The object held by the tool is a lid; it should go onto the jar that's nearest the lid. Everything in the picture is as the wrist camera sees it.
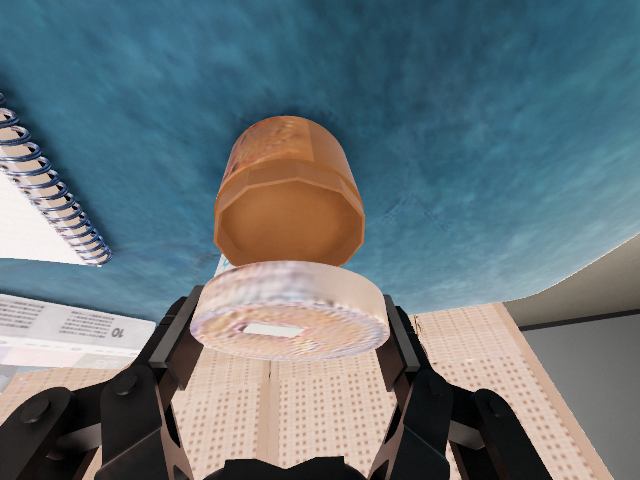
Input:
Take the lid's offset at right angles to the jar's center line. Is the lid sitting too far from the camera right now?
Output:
Yes

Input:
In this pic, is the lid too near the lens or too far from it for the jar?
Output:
Too far

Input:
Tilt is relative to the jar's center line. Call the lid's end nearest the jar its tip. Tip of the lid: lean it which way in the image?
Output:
Left

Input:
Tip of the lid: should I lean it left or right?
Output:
Left.
